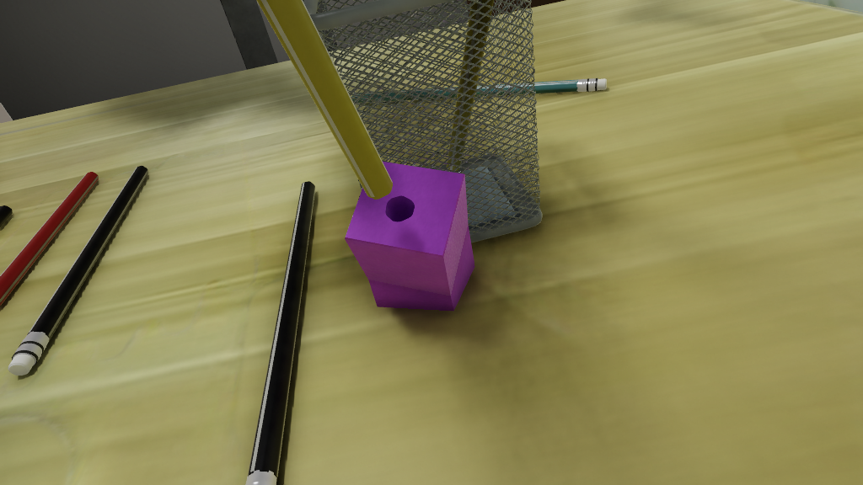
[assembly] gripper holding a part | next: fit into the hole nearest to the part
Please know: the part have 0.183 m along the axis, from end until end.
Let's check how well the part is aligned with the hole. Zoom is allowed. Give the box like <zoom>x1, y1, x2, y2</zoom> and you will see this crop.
<zoom>260, 80, 460, 280</zoom>
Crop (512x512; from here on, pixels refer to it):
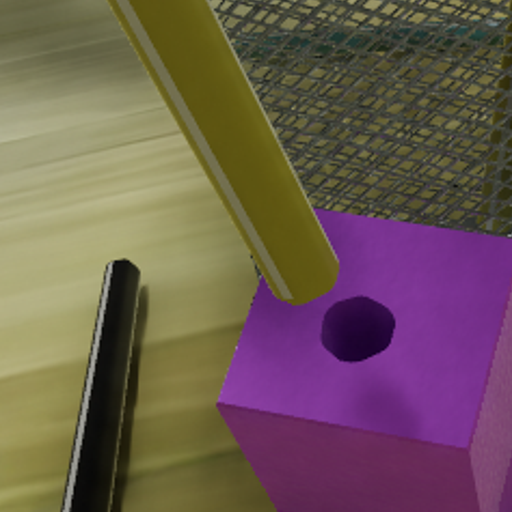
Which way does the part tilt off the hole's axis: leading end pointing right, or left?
right
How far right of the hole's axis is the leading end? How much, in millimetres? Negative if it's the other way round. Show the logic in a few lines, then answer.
Leading end at [306, 278], hole at [357, 328]
Gap along the axis ≈ 13.9 mm
Pushed straight in, it lands at [329, 342]
Its miss has a component of 30.3 px left
Scale that way ≈ 8.71 px/mm
Offset = 30.3 / 8.71 = 3.5 mm
=> -3.5
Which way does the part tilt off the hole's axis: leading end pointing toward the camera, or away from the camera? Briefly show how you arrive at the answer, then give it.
If it were straight, the part would be seen about 34° from end-on
It's seen about 50° from end-on
Its back end leans 50 - 34 = 16° away from the camera, so its leading end points toward the camera
=> toward
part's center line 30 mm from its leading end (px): [182, 44]
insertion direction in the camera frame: [0.10, 0.43, 0.90]
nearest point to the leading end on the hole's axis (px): [336, 264]
